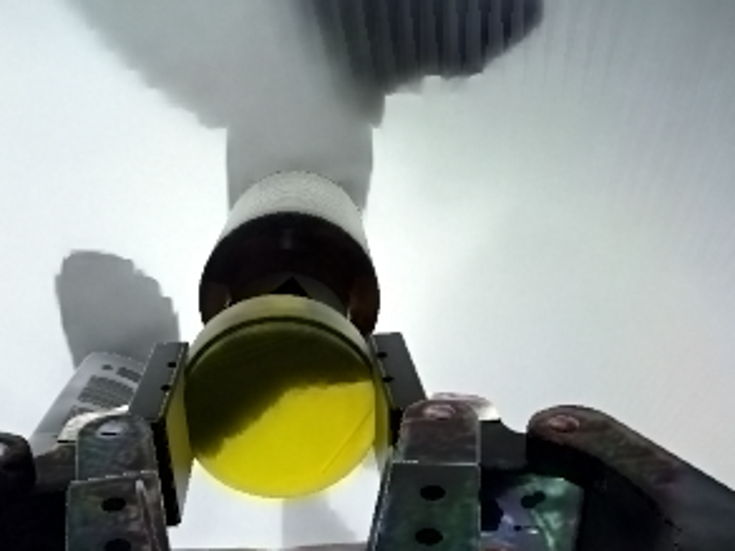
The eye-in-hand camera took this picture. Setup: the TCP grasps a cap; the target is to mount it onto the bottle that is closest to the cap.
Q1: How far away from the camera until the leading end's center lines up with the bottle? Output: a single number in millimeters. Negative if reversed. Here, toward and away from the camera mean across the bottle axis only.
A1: 0.0

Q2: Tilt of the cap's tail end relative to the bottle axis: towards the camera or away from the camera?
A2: away

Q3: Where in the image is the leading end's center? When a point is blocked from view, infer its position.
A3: [279, 382]

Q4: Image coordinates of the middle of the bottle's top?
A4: [285, 334]

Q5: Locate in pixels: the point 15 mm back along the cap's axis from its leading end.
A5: [280, 421]

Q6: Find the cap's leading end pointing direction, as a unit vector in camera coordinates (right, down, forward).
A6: [-0.02, -0.46, 0.89]

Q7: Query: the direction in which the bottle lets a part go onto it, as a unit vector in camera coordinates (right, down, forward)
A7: [0.04, -0.36, 0.93]

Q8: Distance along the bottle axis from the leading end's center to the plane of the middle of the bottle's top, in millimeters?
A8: 28.6 mm

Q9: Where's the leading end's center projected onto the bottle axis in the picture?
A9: [281, 382]

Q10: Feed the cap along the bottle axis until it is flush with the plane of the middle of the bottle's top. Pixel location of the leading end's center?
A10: [284, 334]

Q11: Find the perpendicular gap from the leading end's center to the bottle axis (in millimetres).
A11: 0.4 mm
